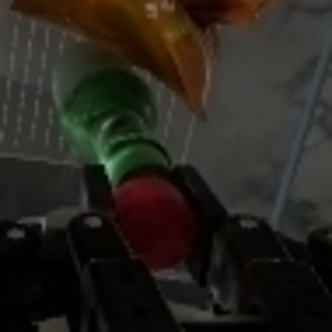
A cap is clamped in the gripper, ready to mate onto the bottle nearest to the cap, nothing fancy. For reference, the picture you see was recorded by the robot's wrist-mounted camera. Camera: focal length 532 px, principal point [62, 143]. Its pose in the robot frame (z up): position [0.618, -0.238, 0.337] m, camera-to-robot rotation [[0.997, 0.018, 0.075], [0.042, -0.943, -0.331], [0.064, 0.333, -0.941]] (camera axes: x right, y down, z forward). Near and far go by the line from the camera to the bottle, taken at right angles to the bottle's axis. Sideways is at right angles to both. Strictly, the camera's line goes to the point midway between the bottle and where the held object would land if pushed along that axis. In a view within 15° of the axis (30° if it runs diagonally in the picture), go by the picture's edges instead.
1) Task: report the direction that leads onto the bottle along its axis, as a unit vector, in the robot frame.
[0.00, 0.00, -1.00]

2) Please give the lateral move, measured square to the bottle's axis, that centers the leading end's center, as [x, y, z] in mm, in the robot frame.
[4.8, -0.9, 0.0]

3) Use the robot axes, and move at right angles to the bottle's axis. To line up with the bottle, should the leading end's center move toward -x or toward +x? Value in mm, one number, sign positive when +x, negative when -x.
5

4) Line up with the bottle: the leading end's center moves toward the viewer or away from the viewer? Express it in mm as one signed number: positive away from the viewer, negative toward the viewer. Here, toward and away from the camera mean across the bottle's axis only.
3

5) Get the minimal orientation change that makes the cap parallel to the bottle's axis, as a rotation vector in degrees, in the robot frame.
[0, 0, 0]

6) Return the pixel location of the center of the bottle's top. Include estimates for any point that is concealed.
[147, 192]

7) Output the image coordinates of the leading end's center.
[144, 214]

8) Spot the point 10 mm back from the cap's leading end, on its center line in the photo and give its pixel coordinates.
[151, 230]

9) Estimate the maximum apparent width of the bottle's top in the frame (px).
65

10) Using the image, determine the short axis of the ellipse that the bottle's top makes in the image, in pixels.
57

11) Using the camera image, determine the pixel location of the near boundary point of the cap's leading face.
[127, 180]

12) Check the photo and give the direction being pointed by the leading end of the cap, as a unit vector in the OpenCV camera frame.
[-0.06, -0.33, 0.94]

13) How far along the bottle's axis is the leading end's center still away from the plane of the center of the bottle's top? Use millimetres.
17 mm

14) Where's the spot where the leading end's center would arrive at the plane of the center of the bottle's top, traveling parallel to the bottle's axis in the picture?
[133, 189]

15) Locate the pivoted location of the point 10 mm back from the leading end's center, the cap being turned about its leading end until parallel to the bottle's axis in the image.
[151, 230]
